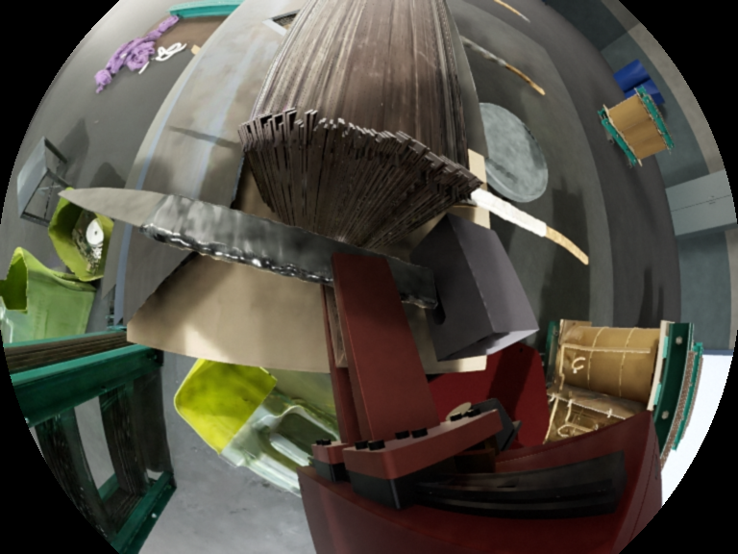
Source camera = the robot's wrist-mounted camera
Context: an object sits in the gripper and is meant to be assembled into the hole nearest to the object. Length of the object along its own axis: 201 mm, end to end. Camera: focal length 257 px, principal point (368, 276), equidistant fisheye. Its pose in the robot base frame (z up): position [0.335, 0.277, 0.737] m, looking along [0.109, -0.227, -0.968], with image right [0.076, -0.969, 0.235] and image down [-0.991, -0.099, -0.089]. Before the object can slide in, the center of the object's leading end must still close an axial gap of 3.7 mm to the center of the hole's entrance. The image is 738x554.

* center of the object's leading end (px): (433, 289)
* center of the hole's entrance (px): (434, 303)
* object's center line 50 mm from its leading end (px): (334, 261)
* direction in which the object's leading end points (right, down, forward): [0.91, 0.25, 0.34]
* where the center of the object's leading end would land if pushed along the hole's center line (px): (438, 289)

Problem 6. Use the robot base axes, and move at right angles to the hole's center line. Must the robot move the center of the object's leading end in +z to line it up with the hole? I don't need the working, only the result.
no

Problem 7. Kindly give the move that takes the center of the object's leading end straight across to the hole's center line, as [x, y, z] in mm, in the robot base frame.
[-6.5, 0.6, -2.6]

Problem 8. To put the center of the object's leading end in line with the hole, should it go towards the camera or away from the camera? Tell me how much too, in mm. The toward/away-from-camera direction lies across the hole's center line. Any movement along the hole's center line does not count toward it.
away, 2.2 mm

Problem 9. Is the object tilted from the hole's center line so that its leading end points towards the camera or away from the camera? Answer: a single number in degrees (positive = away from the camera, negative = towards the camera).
-6

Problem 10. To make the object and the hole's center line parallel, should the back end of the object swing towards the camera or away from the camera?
towards

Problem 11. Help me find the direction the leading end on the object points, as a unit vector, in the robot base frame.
[-0.14, -0.98, -0.13]

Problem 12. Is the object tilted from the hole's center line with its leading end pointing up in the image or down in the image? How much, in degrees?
down, 8 degrees

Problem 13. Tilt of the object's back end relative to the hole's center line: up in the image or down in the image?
up
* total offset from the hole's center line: 7.1 mm
